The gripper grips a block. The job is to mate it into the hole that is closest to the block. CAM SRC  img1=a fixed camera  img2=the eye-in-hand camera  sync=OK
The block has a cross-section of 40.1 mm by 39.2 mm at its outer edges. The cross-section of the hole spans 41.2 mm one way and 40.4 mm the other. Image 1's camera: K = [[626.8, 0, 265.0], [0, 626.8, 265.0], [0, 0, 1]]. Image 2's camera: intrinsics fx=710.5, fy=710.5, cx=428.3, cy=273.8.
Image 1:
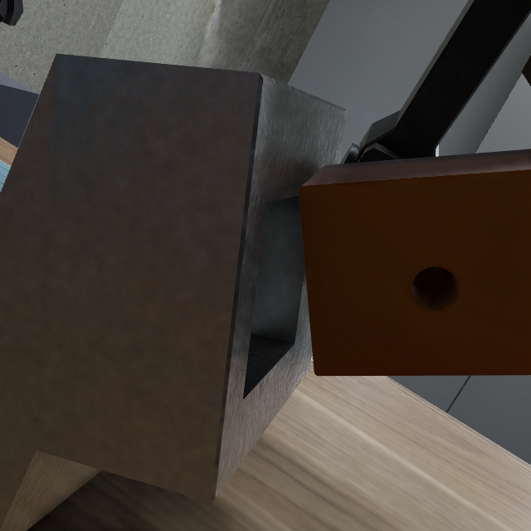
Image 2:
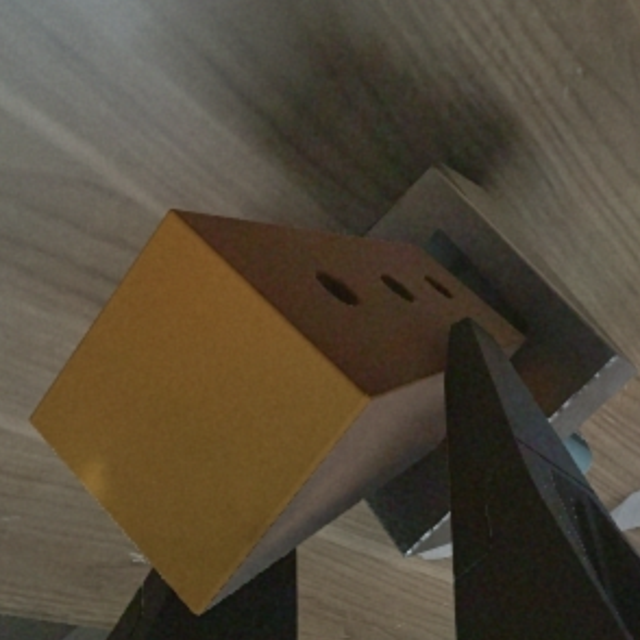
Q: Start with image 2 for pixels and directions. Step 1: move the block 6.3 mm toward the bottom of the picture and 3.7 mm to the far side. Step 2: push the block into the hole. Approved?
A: Not yet. That move goes the wrong way. Swing the block's back end 10° toward the top of the picture and 8° to the far side, pivoting on its leading end. Turn it 5° clockwise, as seen from its back end. Move the block 6.3 mm toward the top of the picture and 3.7 mm to the far side. Then slide it straight in.
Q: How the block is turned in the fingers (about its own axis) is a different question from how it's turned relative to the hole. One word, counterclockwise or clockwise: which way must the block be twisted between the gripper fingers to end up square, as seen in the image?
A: clockwise
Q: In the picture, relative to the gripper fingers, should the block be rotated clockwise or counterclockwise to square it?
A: It should be rotated clockwise.
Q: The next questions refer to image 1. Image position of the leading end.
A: [318, 260]
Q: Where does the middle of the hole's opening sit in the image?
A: [283, 284]
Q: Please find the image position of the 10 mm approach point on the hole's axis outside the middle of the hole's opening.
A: [325, 292]
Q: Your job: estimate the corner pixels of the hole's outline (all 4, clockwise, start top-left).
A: [266, 202], [315, 191], [294, 343], [242, 400]
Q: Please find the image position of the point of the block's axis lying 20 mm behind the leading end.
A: [408, 256]
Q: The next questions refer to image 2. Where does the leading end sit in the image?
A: [426, 346]
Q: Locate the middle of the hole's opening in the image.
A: [432, 324]
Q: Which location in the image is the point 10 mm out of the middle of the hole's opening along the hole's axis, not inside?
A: [418, 318]
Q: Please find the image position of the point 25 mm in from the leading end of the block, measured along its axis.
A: [393, 355]
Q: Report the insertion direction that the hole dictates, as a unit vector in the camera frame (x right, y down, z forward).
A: [0.39, 0.22, 0.90]
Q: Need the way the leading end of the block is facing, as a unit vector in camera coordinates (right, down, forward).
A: [0.32, 0.01, 0.95]
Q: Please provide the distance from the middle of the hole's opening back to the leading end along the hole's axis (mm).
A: 6.6
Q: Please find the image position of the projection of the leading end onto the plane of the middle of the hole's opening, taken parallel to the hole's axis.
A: [435, 349]
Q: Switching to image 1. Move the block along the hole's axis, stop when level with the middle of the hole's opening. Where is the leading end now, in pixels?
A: [290, 255]
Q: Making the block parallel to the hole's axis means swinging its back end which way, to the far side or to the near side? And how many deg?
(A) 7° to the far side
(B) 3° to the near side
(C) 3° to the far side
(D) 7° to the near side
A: B
